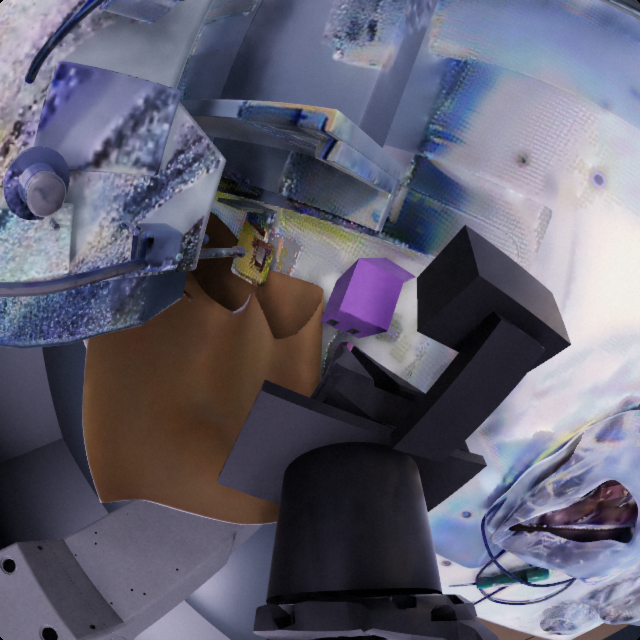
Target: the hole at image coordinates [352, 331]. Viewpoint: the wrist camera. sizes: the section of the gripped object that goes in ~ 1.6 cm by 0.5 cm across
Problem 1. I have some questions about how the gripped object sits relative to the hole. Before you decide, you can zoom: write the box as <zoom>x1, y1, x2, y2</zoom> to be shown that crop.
<zoom>300, 280, 400, 380</zoom>
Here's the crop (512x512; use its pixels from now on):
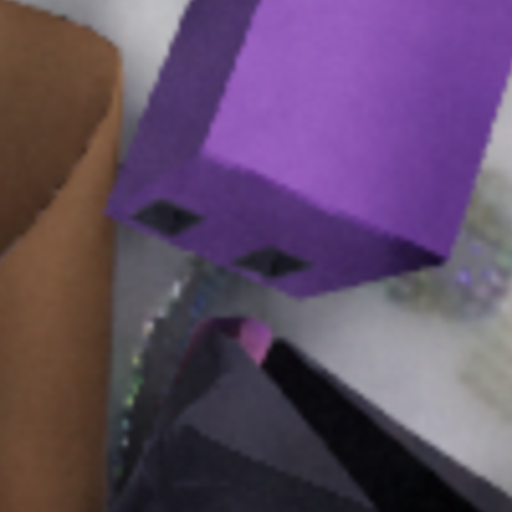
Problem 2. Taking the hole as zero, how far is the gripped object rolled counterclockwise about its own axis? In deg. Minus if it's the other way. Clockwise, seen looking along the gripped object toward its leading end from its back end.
-8
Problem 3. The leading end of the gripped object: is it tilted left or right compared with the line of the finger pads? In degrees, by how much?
Can't tell exactly from this view: probably between 53° left and 32° right. A closer look or another angle would help.
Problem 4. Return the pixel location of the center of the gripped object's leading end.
(235, 322)
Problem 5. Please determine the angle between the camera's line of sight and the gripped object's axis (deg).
80°
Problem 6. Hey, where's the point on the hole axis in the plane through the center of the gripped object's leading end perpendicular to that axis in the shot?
(243, 335)
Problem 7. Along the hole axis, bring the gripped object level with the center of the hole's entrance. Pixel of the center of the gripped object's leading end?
(263, 247)
